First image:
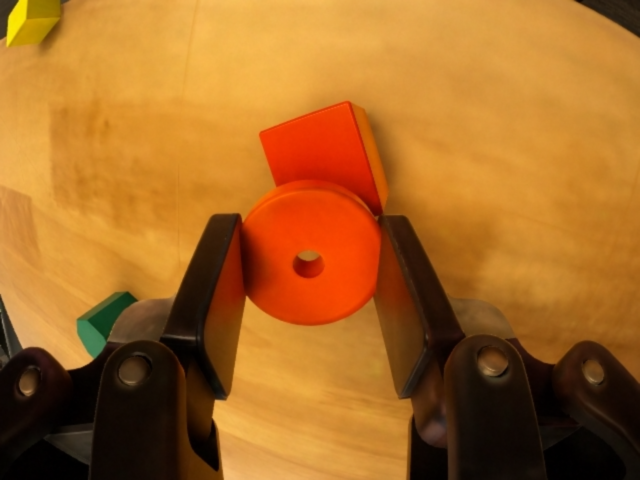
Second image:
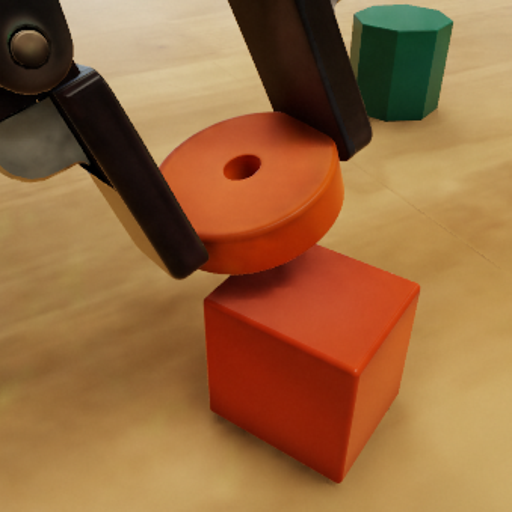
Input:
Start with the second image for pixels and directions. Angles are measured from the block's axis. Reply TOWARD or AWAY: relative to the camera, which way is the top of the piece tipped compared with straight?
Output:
TOWARD

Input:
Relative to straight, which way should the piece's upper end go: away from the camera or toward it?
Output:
Its upper end should go away from the camera.

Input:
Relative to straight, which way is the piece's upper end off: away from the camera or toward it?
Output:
Its upper end is off toward the camera.

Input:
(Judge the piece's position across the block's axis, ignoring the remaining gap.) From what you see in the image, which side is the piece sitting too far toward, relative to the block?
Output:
The left

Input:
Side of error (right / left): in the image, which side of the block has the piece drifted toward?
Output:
Left

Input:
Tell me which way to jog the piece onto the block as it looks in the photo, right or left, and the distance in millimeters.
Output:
Right, 12.3 millimeters

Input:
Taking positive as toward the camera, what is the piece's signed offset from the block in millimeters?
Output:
-14.1 mm

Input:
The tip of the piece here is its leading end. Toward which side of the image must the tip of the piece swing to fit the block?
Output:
Left
